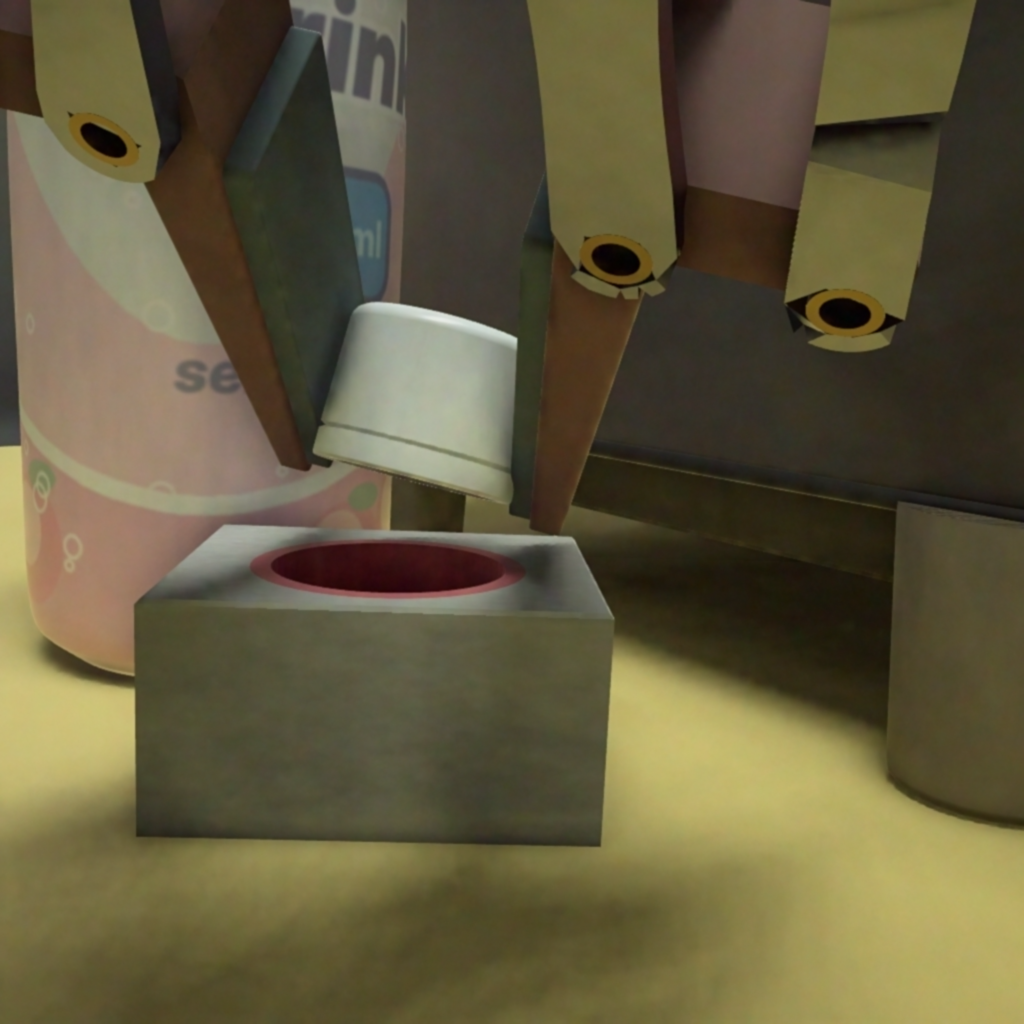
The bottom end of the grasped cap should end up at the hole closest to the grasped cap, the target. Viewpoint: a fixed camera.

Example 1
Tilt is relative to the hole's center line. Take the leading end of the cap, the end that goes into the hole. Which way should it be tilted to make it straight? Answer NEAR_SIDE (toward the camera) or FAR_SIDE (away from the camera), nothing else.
FAR_SIDE
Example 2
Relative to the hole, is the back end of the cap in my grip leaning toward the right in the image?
Yes
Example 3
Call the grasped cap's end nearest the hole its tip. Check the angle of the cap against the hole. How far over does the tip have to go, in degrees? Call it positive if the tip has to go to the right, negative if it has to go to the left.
+13°
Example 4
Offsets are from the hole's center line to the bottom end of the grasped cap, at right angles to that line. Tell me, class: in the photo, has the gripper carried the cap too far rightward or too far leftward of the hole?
It has carried it too far rightward.
